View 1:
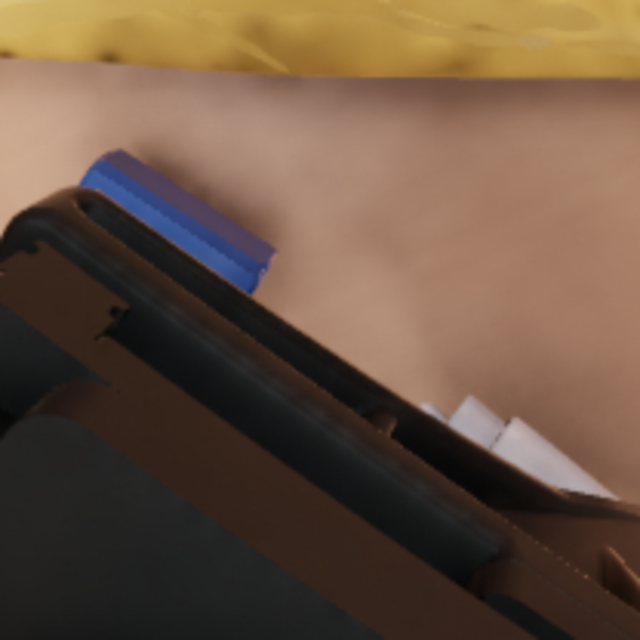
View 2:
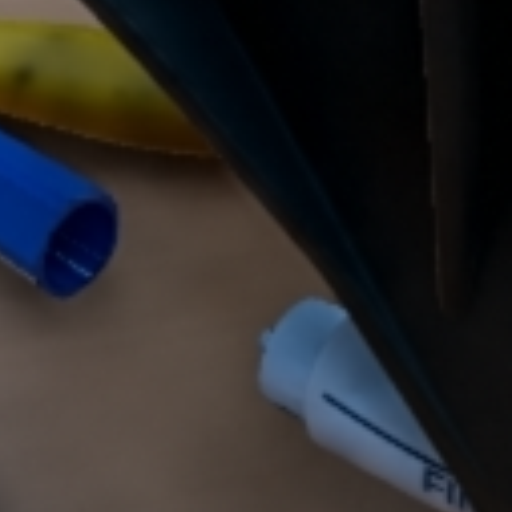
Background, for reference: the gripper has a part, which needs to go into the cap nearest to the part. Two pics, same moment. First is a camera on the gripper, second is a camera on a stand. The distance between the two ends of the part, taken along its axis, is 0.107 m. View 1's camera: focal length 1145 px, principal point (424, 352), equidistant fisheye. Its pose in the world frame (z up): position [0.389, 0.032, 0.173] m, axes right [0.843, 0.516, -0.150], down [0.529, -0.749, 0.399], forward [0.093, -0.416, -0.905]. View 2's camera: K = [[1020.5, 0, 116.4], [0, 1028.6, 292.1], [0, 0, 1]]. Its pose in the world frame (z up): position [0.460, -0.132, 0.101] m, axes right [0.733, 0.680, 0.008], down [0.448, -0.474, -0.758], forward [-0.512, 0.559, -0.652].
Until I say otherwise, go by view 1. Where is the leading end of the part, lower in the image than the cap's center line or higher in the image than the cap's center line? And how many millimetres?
0 mm
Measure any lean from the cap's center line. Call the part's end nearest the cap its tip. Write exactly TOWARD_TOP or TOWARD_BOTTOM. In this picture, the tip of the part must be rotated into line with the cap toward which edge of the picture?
TOWARD_BOTTOM
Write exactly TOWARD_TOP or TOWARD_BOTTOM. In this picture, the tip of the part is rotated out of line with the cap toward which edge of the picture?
TOWARD_TOP
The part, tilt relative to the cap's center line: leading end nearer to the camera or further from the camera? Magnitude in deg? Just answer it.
Further, 8°
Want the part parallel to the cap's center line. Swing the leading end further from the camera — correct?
No
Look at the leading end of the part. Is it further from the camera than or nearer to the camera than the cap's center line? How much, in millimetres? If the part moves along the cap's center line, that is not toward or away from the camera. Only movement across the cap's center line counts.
Nearer, 3 mm
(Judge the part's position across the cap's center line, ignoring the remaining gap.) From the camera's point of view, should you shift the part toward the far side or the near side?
The far side
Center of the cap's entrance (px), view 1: (248, 296)
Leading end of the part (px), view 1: (416, 407)
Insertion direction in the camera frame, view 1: [-0.83, -0.55, -0.11]
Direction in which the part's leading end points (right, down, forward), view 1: [-0.78, -0.63, 0.04]
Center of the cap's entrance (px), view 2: (79, 246)
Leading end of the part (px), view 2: (263, 336)
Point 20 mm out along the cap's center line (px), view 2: (183, 313)
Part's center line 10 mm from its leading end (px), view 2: (328, 367)
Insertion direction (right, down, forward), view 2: [-0.71, -0.47, 0.53]
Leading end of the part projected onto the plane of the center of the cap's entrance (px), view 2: (87, 226)
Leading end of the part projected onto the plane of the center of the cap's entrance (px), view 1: (247, 294)
